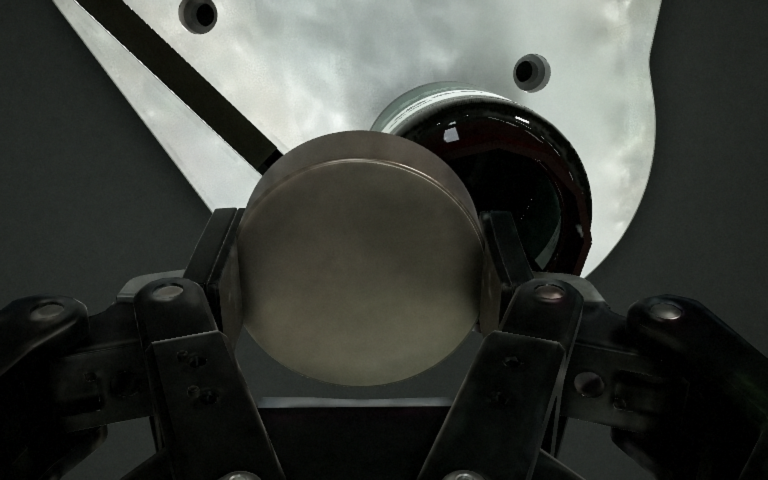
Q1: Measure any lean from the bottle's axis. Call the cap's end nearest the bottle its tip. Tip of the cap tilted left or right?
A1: Right
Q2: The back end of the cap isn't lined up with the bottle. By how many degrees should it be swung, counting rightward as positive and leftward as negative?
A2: +2°
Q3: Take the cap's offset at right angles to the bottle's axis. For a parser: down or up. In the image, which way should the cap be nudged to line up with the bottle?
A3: down
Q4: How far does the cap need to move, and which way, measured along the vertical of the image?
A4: 2 mm toward the bottom
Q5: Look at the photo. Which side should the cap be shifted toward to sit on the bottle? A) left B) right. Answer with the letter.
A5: B
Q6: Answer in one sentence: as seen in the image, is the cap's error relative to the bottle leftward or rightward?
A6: Its error is leftward.
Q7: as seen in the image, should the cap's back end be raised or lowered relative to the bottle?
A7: it should be raised.
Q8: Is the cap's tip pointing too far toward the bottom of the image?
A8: No
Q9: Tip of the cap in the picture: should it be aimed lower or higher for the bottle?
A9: lower
